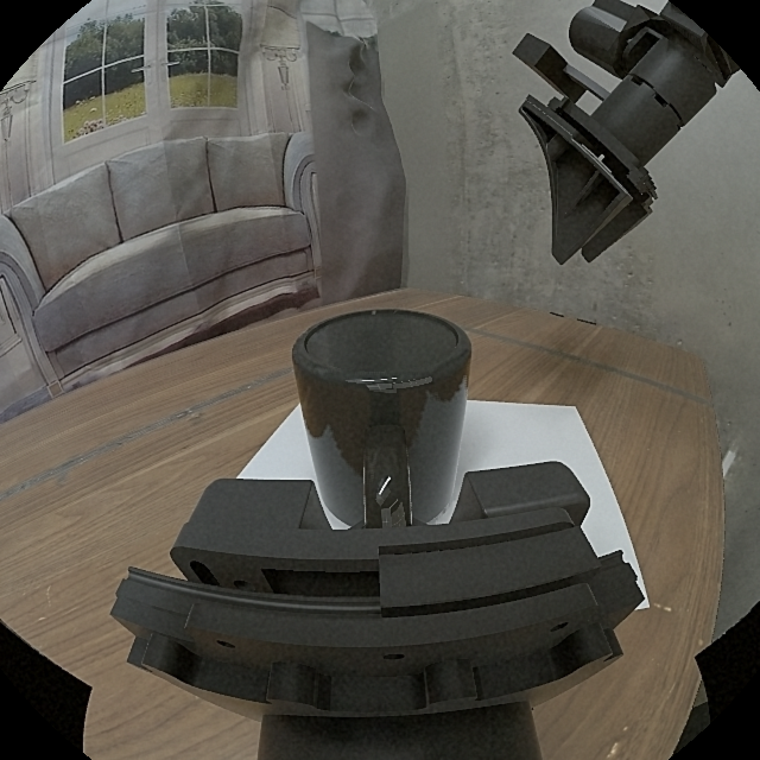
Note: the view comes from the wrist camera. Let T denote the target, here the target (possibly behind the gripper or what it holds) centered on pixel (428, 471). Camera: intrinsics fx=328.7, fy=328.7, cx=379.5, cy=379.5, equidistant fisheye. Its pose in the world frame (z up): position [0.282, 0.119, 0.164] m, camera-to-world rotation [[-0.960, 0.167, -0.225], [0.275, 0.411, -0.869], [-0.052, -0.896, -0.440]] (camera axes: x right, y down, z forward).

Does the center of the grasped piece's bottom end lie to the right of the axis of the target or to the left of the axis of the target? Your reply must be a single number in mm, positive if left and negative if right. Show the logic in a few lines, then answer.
Bottom at (386, 479), target at (428, 471)
Gap along the axis ≈ 5.7 mm
Pushed straight on, it lands at (387, 485)
Its miss has a component of 41.4 px left
Scale that way ≈ 1.42 px/mm
Offset = 41.4 / 1.42 = 29.2 mm
=> +29.2
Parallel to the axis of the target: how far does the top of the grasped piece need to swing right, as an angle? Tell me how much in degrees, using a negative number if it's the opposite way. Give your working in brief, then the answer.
Bottom at (386, 479)
50 mm back along its center line: (384, 421)
If it were straight, that would be at (383, 418)
The difference has a component of 1.6 px right
At about 1.69 px/mm, that's 1.6 / 1.69 = 0.9 mm
Its top leans asin(0.9 / 50) = 1° that way, so its bottom points left
=> -1
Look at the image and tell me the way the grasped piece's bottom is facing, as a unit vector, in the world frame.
[-0.01, -0.07, -1.00]
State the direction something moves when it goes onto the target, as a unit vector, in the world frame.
[0.00, 0.00, -1.00]
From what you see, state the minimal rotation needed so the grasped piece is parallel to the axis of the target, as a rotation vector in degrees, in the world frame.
[4, 0, 0]
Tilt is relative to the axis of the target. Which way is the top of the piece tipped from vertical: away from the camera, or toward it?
toward
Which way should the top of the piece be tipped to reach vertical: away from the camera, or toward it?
away
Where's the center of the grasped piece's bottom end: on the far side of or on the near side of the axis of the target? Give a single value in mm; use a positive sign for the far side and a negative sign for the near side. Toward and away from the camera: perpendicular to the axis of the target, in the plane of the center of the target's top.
-13.7
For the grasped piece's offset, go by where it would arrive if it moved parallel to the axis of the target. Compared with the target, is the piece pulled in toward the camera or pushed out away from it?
Pulled in
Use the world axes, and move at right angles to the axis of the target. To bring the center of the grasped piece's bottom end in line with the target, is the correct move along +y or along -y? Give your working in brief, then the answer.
Move right ≈ 29.2 mm, along [-0.94, 0.34, 0.00]
Move to the far side ≈ 13.7 mm, along [-0.34, -0.94, 0.00]
y: 29.2 × 0.34 + 13.7 × -0.94 = -2.9 mm
=> -y
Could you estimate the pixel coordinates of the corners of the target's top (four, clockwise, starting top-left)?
(311, 389), (575, 406), (650, 607), (184, 542)
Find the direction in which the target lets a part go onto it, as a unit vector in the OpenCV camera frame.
[0.05, 0.90, 0.44]
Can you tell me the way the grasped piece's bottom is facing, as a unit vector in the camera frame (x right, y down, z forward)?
[0.04, 0.86, 0.50]
